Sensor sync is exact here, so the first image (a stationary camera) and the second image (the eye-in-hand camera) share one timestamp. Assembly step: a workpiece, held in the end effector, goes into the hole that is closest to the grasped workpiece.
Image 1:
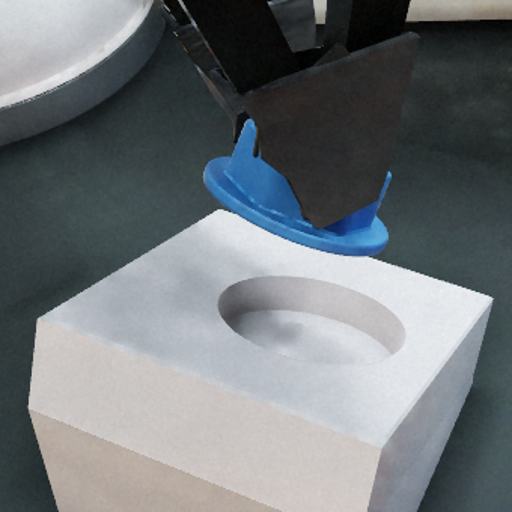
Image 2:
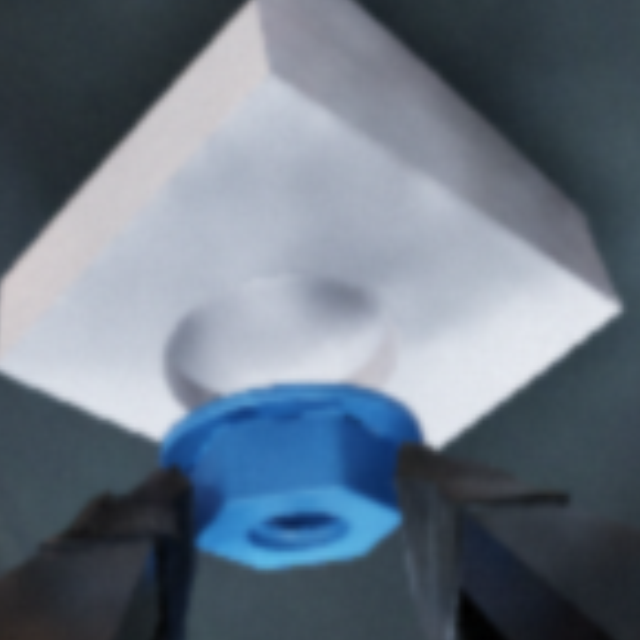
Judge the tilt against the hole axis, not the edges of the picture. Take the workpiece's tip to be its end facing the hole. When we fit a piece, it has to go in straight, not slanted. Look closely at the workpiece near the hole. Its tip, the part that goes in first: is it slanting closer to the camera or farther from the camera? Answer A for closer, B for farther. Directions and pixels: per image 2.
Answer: A
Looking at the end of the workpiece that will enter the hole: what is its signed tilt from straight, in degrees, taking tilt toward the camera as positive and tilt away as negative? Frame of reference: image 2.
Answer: 12°
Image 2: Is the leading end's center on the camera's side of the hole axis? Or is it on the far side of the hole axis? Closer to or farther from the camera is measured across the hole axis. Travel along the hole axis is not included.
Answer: camera's side
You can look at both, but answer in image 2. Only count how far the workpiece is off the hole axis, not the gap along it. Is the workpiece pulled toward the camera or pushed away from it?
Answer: pulled
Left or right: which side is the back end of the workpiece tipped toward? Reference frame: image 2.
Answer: Left
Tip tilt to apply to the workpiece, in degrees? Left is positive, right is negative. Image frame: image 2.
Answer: +2°
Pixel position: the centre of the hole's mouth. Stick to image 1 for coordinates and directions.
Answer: (312, 317)
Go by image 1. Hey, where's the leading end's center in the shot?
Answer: (293, 210)
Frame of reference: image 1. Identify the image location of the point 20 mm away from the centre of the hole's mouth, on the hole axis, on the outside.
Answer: (332, 218)
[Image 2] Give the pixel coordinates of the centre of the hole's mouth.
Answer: (282, 361)
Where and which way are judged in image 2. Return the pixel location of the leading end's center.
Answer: (291, 443)
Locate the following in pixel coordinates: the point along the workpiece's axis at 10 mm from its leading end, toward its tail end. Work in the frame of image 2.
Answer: (297, 514)
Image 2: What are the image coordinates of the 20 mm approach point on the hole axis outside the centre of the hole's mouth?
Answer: (297, 470)
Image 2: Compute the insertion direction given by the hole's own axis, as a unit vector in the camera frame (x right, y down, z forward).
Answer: [-0.05, -0.70, 0.72]
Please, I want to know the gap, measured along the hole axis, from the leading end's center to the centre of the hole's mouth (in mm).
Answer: 21 mm
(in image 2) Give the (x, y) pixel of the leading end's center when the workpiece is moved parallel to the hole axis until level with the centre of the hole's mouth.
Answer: (274, 325)
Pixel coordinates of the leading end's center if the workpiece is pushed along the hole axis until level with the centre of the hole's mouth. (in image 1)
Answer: (273, 319)
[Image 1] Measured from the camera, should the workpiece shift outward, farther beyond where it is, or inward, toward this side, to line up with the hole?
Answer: Outward
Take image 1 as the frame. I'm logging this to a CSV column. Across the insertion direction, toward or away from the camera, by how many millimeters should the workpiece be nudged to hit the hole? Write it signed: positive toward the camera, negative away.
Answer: -4
